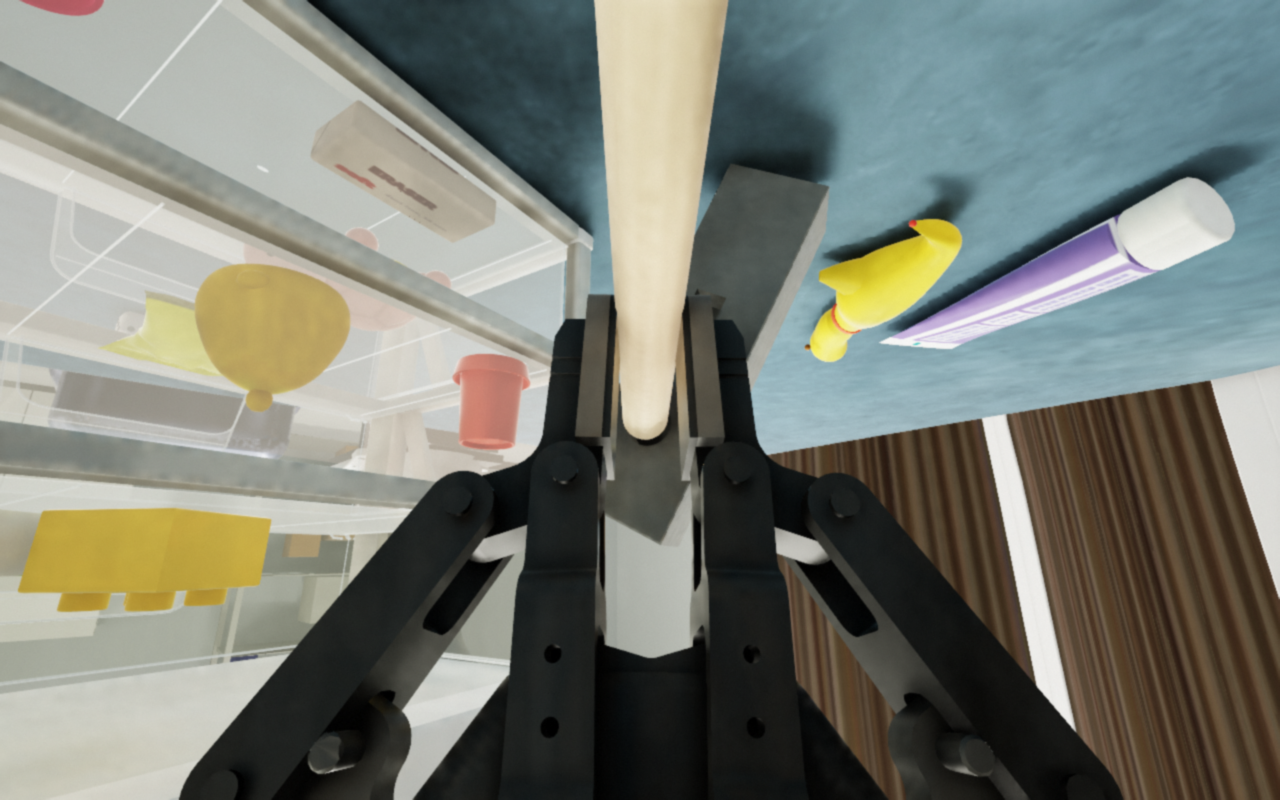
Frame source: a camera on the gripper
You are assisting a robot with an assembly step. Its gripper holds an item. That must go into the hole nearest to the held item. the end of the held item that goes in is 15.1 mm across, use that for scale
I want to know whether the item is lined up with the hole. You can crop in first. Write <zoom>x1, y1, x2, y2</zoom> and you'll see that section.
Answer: <zoom>550, 350, 710, 510</zoom>
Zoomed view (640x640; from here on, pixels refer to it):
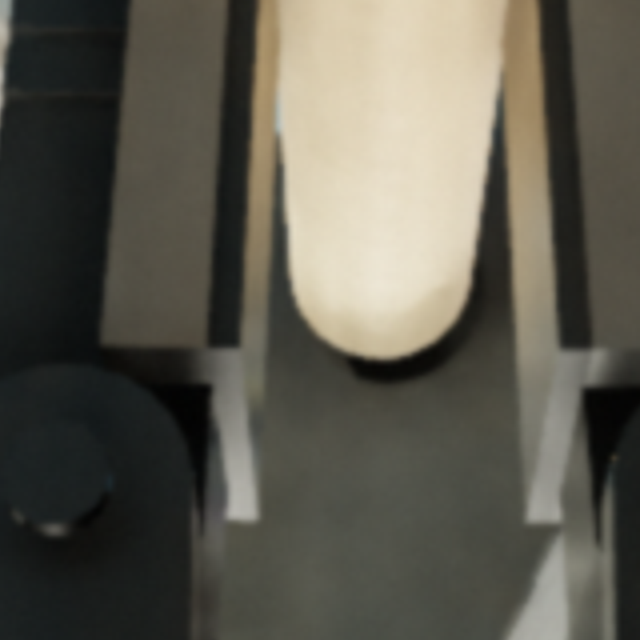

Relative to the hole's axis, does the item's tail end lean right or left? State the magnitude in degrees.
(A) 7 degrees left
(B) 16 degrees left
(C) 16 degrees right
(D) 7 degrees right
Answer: C

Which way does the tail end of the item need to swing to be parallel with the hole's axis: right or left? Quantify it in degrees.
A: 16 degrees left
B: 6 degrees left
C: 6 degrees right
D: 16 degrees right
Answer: A
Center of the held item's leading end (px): (380, 281)

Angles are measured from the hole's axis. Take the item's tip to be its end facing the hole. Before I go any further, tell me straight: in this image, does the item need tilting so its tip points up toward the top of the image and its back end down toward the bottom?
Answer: Yes

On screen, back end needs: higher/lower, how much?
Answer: Lower, 7°

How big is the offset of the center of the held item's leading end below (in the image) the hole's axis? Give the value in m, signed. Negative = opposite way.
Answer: 0.0002
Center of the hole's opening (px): (392, 290)
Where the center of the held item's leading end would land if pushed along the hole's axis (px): (392, 293)
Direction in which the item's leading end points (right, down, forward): [0.00, 0.40, 0.92]
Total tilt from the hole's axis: 17 degrees
